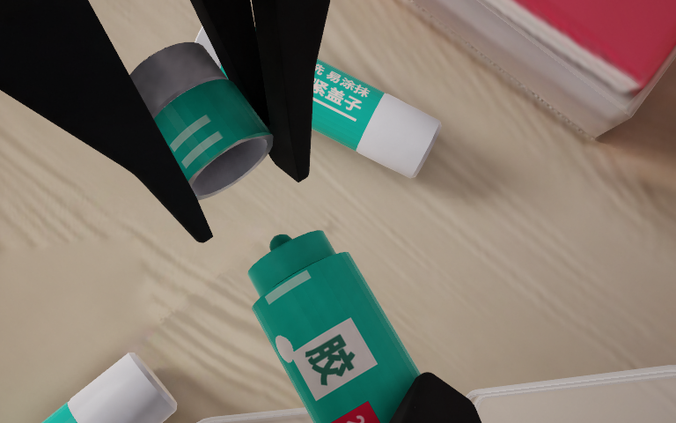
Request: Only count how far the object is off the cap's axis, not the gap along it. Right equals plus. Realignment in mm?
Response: 0.6 mm

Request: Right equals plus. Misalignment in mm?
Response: -0.6 mm

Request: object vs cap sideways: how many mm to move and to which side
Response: 0.6 mm, right

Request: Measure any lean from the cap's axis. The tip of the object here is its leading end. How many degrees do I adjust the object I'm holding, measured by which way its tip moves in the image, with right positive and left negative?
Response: -6°

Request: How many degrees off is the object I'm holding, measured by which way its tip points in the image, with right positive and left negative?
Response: 6°

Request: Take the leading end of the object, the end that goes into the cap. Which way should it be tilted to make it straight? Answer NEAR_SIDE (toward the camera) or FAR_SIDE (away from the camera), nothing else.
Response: NEAR_SIDE

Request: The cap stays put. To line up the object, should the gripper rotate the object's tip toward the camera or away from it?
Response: Rotate the tip 2° toward the camera.

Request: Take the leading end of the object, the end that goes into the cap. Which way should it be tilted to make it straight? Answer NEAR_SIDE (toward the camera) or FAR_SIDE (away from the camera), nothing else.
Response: NEAR_SIDE
